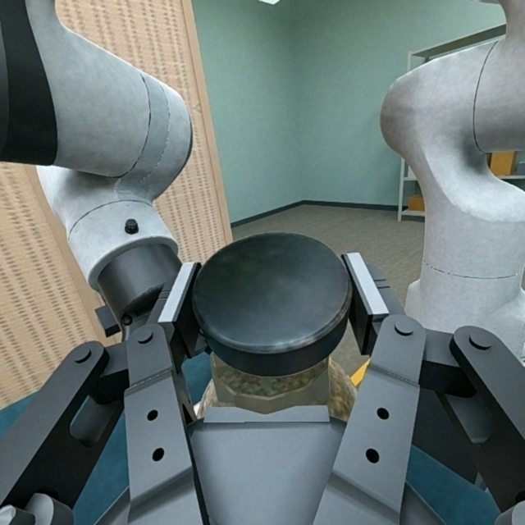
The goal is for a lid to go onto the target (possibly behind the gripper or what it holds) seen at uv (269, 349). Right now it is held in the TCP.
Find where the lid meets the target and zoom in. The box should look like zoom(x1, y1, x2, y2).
zoom(140, 190, 400, 450)
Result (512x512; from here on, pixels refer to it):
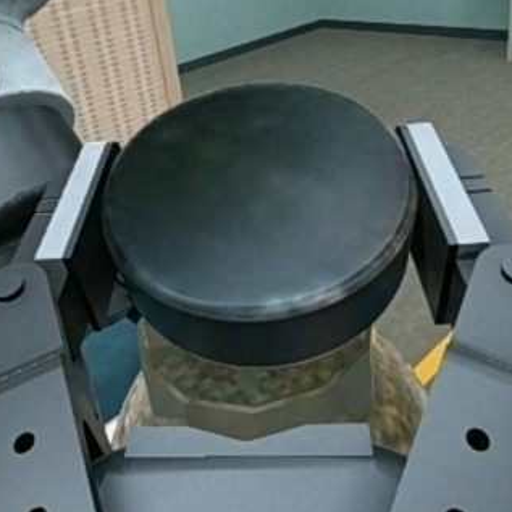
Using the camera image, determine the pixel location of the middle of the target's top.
(253, 313)
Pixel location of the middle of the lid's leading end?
(262, 233)
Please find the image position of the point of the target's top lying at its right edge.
(371, 297)
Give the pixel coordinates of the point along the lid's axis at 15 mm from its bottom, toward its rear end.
(256, 189)
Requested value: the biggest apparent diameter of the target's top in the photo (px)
239
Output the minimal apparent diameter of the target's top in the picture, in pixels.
163
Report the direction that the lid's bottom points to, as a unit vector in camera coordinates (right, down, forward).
[0.11, 0.73, 0.67]
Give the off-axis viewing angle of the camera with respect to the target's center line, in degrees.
50
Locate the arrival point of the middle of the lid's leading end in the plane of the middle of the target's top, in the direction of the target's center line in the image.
(272, 309)
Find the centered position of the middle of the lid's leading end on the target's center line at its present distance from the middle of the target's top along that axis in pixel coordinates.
(242, 237)
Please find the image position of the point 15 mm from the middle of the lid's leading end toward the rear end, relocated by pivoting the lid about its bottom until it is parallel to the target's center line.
(255, 175)
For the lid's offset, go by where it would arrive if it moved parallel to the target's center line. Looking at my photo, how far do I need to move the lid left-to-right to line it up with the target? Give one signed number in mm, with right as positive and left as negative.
-4.7 mm
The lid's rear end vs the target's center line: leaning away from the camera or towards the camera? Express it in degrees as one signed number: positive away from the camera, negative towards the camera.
-20
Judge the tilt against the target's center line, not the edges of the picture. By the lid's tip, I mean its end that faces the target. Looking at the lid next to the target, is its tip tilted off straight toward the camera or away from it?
Its tip is tilted off away from the camera.
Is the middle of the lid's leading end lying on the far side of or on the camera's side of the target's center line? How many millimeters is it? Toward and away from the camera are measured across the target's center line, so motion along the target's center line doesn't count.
0.7 mm to the far side
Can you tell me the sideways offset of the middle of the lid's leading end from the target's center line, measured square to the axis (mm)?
4.7
